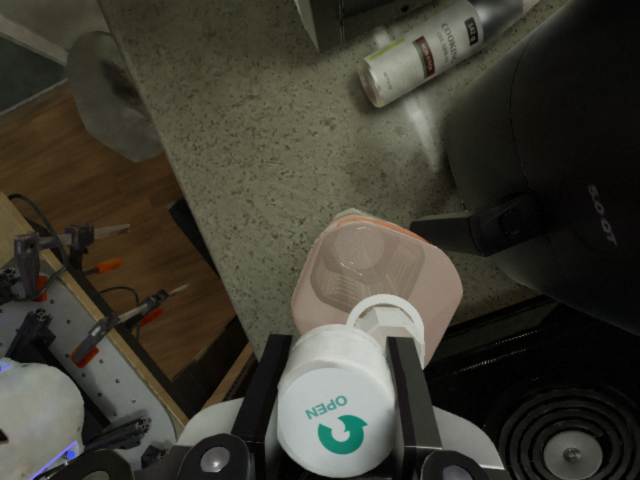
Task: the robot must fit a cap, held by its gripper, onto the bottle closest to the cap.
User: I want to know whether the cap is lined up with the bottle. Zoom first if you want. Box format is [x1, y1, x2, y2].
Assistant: [220, 200, 470, 450]
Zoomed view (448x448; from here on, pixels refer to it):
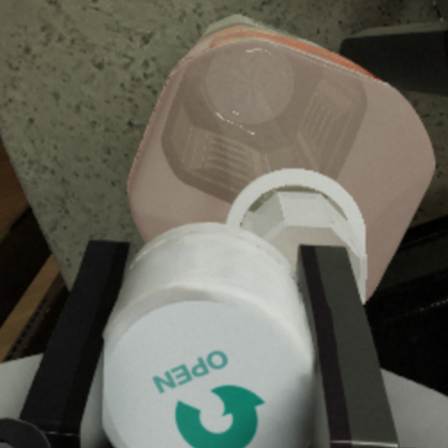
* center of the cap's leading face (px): (211, 312)
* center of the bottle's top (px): (306, 276)
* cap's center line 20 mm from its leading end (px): (208, 387)
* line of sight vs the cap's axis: 27 degrees
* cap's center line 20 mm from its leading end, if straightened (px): (207, 389)
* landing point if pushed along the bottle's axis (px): (215, 256)
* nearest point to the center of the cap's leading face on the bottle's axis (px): (323, 338)

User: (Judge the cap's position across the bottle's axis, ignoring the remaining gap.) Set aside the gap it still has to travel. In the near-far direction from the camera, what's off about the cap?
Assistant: It's too near the camera.

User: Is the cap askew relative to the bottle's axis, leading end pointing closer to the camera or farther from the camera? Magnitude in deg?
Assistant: farther, 1 degree

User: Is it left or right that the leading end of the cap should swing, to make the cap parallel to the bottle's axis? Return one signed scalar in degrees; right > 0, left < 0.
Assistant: 1
